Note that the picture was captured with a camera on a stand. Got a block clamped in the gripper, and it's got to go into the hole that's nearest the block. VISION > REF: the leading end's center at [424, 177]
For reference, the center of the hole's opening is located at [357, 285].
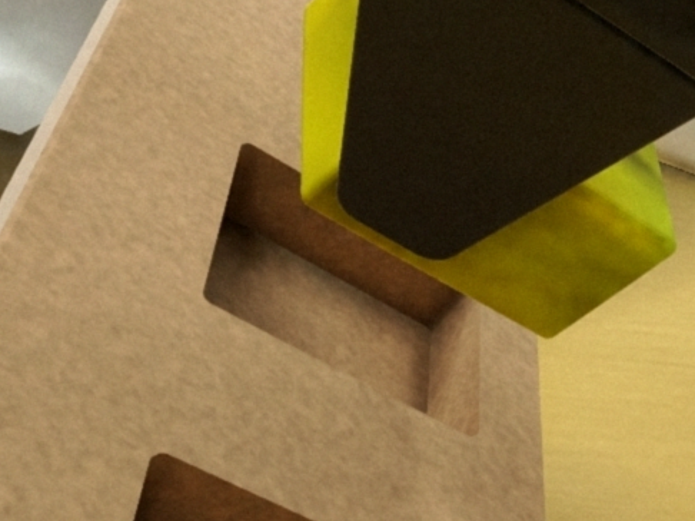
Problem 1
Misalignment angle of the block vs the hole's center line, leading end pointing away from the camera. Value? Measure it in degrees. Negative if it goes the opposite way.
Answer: +2.5

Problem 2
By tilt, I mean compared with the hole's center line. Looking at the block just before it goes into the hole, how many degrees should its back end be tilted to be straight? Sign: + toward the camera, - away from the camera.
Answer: -2.5°
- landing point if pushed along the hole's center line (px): [324, 295]

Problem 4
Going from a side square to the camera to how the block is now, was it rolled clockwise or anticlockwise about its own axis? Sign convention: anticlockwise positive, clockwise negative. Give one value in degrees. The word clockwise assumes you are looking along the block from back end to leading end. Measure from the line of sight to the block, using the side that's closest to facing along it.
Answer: +34.4

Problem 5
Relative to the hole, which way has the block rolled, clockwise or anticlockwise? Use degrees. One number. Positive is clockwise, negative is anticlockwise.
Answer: -10.4

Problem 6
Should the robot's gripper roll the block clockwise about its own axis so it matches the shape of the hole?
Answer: yes
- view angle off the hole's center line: 56.2°
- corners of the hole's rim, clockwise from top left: [243, 139], [480, 276], [479, 441], [197, 297]
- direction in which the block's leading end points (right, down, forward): [-0.72, 0.51, 0.46]
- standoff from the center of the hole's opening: 18.8 mm

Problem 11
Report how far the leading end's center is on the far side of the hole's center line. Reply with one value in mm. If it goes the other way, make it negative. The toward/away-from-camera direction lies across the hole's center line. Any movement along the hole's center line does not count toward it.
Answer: -5.4
